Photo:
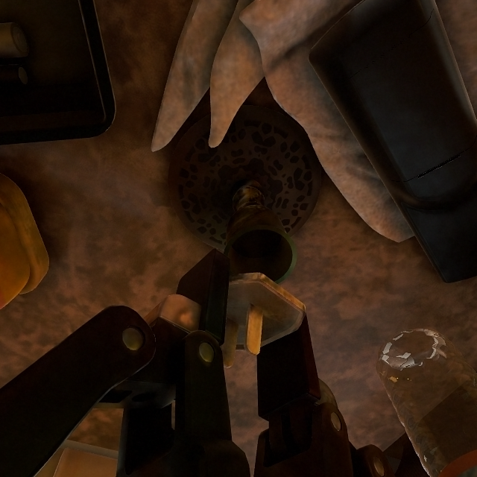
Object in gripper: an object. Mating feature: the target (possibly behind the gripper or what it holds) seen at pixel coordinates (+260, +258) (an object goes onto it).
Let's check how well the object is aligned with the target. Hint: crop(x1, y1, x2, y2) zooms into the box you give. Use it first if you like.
crop(100, 170, 340, 410)
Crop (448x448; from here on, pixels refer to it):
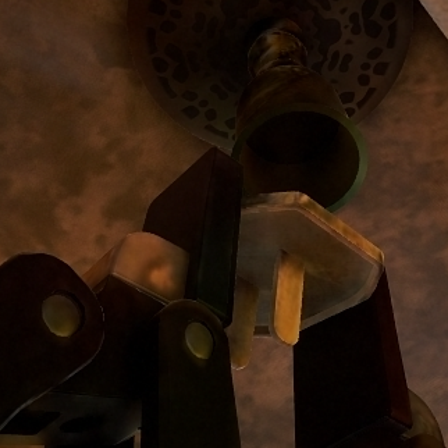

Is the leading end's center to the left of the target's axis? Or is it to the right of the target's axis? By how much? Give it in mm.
left, 9 mm

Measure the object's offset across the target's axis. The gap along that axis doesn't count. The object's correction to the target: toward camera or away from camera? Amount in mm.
Toward camera, 10 mm.

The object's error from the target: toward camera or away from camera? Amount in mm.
Away from camera, 10 mm.

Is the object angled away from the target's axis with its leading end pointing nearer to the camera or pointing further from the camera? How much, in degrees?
nearer, 12 degrees

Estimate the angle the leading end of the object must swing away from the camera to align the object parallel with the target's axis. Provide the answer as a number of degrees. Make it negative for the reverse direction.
12

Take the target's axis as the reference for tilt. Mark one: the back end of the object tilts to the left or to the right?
left

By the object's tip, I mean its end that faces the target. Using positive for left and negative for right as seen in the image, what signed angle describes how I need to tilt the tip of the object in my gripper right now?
11°

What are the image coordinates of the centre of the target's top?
[299, 165]

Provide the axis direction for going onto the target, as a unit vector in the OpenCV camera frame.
[-0.05, -0.47, 0.88]

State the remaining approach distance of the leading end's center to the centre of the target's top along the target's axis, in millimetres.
19 mm

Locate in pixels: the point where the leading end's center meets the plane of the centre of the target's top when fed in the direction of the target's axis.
[262, 208]

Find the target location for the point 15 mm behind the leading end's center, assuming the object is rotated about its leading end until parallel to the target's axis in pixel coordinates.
[274, 321]

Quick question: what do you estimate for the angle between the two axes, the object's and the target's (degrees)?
16 degrees
